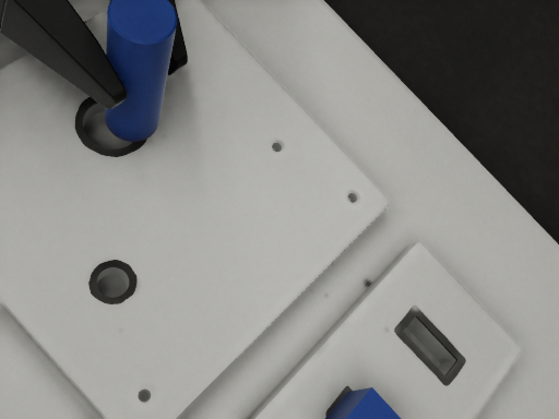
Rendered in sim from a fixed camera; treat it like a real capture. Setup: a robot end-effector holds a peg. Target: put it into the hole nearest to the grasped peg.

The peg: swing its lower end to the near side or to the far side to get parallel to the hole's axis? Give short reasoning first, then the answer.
Lower end at (132, 119)
30 mm back along its center line: (138, 62)
If it were straight, that would be at (142, 65)
The difference has a component of 2.6 px to the far side
At about 3.22 px/mm, that's 2.6 / 3.22 = 0.8 mm
Its back end leans asin(0.8 / 30) = 2° that way, so its lower end points to the near side
Answer: Far side
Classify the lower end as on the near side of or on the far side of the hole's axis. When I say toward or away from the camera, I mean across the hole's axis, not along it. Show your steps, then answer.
Lower end at (132, 119), hole at (112, 124)
Gap along the axis ≈ 1.4 mm
Pushed straight in, it lands at (131, 121)
Its miss has a component of 6.3 px to the far side
Scale that way ≈ 2.88 px/mm
Offset = 6.3 / 2.88 = 2.2 mm
Answer: Far side
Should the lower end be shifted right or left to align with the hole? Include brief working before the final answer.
Lower end at (132, 119), hole at (112, 124)
Gap along the axis ≈ 1.4 mm
Pushed straight in, it lands at (131, 121)
Its miss has a component of 18.9 px right
Scale that way ≈ 3.37 px/mm
Offset = 18.9 / 3.37 = 5.6 mm
Answer: Left
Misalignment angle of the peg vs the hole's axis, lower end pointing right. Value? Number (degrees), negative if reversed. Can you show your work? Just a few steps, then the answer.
Lower end at (132, 119)
30 mm back along its center line: (138, 62)
If it were straight, that would be at (142, 65)
The difference has a component of 4.3 px left
At about 3.92 px/mm, that's 4.3 / 3.92 = 1.1 mm
Its back end leans asin(1.1 / 30) = 2° that way, so its lower end points right
Answer: 2
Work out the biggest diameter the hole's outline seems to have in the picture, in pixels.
58 px
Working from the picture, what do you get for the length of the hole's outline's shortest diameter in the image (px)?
50 px
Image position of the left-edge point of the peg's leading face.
(104, 114)
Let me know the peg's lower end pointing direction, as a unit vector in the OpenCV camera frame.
[-0.27, 0.37, 0.89]
